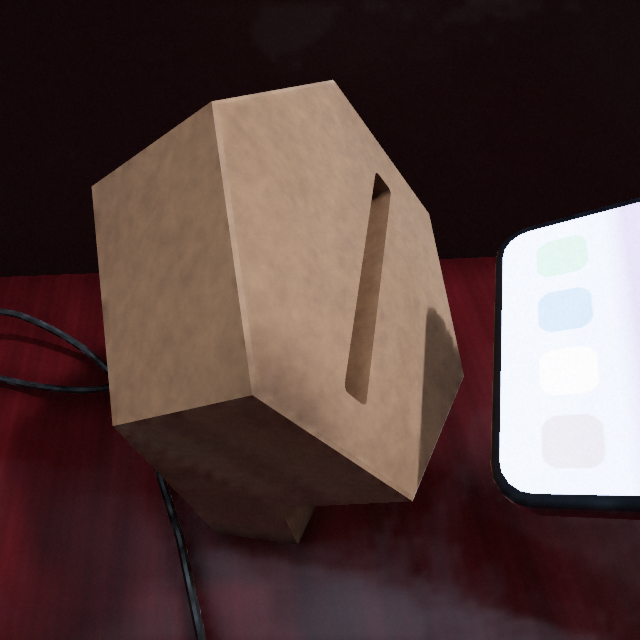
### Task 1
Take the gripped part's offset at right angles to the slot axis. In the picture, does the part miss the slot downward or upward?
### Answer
It misses downward in the picture.

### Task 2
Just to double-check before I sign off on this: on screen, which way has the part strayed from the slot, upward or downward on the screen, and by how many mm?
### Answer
Downward, 30.0 mm

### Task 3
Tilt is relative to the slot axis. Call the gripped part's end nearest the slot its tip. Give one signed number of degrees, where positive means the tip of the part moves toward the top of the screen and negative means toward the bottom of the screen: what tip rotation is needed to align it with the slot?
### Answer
-4

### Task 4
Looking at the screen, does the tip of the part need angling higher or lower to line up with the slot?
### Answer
Lower

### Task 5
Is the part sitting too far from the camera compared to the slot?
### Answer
Yes

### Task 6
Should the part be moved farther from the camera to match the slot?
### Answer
No
